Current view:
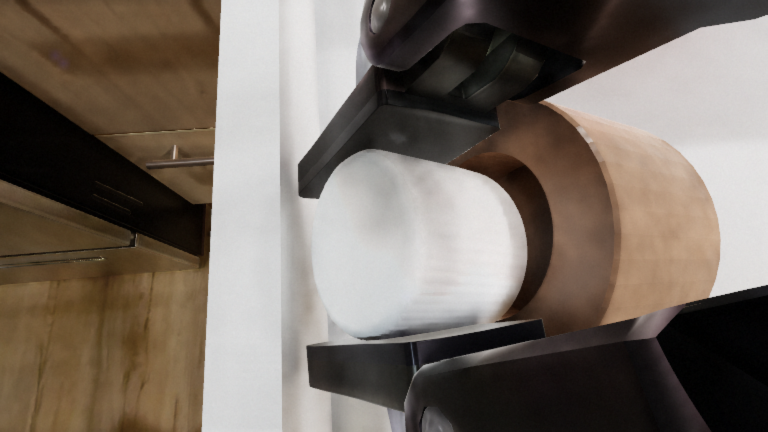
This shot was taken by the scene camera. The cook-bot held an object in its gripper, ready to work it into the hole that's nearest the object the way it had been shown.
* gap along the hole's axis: 3 mm
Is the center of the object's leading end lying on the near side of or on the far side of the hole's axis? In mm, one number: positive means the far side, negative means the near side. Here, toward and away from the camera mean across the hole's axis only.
3
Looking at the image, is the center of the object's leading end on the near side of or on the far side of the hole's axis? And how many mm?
far side, 3 mm
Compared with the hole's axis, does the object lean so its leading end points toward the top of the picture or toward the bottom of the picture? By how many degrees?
0°
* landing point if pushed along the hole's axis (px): [468, 249]
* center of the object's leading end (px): [454, 249]
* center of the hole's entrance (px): [478, 235]
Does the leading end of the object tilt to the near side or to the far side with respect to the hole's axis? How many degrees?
far side, 8°
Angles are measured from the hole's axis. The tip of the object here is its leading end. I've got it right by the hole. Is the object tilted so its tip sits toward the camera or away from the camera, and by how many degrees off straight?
Tip away from the camera, 8°
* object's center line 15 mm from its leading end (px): [393, 248]
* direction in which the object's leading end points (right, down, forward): [0.80, 0.07, 0.60]
